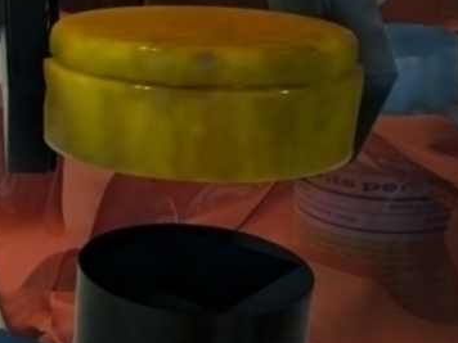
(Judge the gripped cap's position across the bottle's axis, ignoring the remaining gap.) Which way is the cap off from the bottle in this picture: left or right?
left

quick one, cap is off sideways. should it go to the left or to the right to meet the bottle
to the right

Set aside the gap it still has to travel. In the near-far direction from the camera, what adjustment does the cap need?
Move it nearer the camera.

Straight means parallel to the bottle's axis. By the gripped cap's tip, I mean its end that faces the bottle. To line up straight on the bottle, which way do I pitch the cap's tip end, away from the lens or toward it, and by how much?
Away from the lens, 2°

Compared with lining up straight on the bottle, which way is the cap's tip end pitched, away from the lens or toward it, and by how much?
Toward the lens, 2°

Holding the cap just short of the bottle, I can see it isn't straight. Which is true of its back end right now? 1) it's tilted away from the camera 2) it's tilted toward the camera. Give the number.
1
